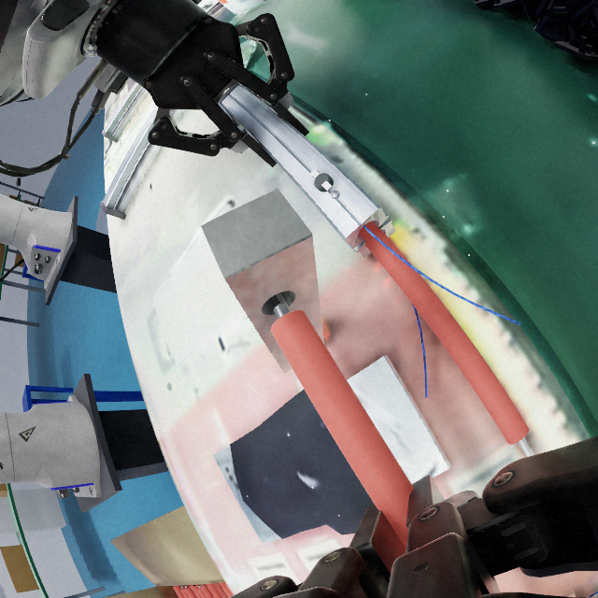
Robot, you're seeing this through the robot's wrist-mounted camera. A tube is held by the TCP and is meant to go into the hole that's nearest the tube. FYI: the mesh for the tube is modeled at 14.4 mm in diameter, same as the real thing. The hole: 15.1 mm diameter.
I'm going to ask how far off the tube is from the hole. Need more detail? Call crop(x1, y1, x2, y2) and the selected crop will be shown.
crop(190, 240, 400, 450)
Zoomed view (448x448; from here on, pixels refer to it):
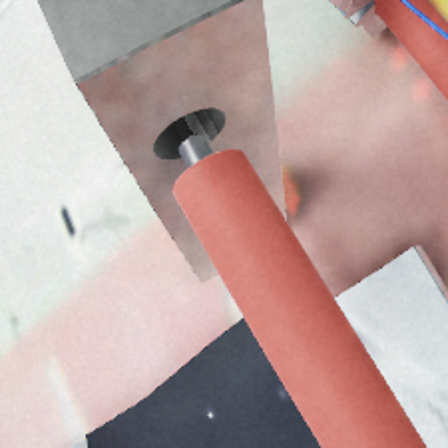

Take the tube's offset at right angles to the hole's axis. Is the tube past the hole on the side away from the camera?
No

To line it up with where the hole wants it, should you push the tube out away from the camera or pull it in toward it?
Push out
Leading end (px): [189, 141]
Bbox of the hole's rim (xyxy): [153, 108, 226, 159]
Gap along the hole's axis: 3.4 mm
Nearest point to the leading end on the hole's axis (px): [198, 148]
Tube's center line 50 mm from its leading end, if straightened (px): [332, 388]
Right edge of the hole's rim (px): [225, 114]
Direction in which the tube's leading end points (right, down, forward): [-0.49, -0.79, 0.37]
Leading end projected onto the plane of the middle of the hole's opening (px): [181, 126]
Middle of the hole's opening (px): [190, 134]

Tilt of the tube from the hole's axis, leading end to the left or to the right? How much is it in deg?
Left, 1°

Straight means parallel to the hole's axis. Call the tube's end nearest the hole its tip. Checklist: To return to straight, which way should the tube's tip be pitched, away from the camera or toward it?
The tip should be pitched 5° away from the camera.
